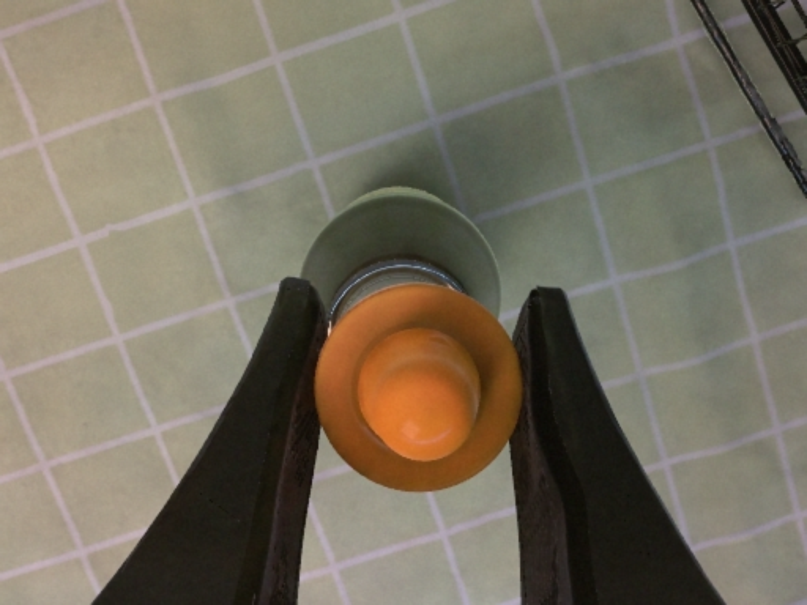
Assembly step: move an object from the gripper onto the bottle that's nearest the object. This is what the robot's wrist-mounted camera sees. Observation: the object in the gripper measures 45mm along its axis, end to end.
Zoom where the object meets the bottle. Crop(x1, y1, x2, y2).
crop(160, 165, 600, 605)
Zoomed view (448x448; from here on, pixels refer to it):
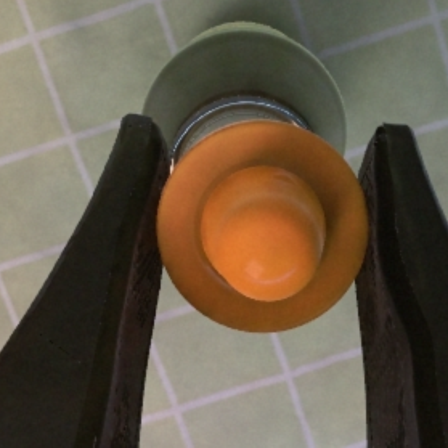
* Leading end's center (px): (259, 215)
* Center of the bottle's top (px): (245, 178)
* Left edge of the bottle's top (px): (179, 178)
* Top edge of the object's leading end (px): (259, 119)
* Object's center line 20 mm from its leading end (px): (263, 229)
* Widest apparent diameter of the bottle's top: 130 px
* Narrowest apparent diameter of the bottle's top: 126 px
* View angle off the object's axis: 5 degrees
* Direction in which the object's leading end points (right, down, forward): [-0.01, 0.01, 1.00]
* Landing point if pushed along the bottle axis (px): (255, 177)
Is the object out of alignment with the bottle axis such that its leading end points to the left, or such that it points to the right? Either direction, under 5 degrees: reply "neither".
neither
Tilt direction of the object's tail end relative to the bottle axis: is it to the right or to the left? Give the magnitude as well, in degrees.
0 degrees
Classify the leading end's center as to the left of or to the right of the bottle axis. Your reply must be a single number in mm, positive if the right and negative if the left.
2.1
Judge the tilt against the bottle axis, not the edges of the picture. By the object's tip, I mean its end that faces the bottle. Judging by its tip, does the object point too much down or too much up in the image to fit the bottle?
down
